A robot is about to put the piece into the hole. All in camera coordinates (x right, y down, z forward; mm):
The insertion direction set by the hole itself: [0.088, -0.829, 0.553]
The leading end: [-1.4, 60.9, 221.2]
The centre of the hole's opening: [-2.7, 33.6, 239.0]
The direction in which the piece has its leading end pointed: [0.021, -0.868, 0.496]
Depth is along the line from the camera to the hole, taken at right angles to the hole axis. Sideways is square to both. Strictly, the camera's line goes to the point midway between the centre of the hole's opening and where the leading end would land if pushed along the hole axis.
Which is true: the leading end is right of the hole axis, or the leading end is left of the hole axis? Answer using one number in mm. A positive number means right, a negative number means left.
4.2
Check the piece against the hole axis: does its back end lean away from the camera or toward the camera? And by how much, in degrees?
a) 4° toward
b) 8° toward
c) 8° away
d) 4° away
d
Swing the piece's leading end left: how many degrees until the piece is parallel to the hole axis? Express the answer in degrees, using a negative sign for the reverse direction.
-4
